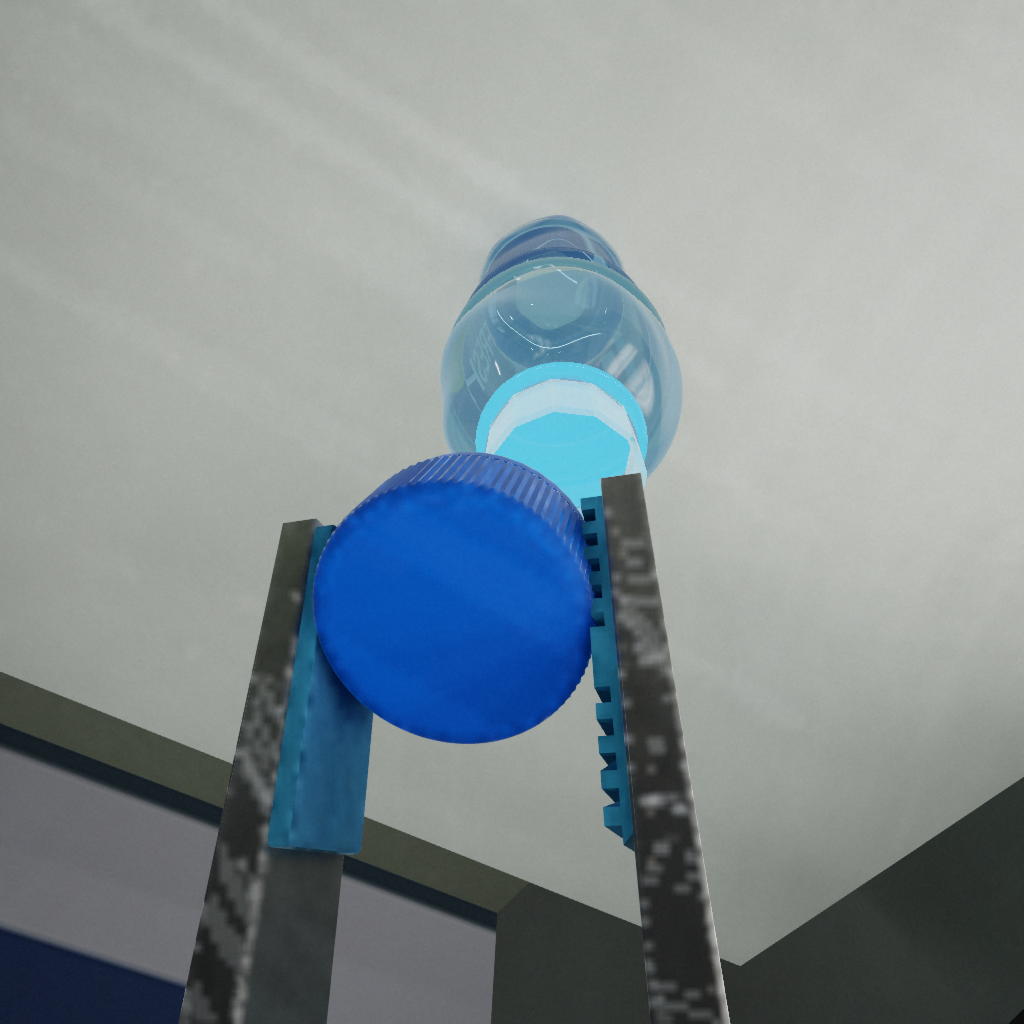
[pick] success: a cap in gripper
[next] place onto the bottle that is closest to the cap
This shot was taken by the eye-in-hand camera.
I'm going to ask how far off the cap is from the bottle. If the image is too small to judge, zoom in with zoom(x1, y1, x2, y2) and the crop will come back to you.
zoom(240, 110, 780, 650)
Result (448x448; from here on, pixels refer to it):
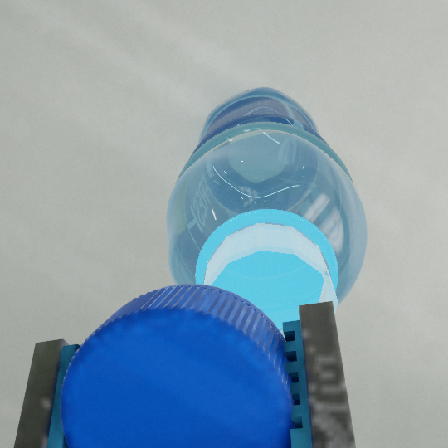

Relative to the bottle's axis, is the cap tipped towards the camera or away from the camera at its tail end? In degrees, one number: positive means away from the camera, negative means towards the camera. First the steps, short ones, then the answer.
Leading end at (196, 380)
20 mm back along its center line: (171, 426)
If it were straight, that would be at (186, 446)
The difference has a component of 17.5 px towards the camera
At about 4.6 px/mm, that's 17.5 / 4.6 = 3.8 mm
Its tail end leans asin(3.8 / 20) = 11° that way, so its leading end points away from the camera
=> -11

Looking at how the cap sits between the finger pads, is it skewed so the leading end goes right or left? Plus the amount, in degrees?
0 degrees

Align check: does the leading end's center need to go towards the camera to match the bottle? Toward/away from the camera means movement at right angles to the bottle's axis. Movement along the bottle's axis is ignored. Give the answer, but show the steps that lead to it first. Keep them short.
Leading end at (196, 380), bottle at (268, 310)
Gap along the axis ≈ 36.4 mm
Pushed straight on, it lands at (208, 301)
Its miss has a component of 5.9 px towards the camera
Scale that way ≈ 3.45 px/mm
Offset = 5.9 / 3.45 = 1.7 mm
=> No

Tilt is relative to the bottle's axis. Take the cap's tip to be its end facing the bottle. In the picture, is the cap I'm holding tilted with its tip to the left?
No

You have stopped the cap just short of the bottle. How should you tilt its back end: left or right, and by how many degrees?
Right, 7°
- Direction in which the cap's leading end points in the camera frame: [0.16, -0.31, 0.94]
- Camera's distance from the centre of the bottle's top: 14.5 cm
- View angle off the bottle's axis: 27 degrees
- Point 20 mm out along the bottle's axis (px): (270, 349)
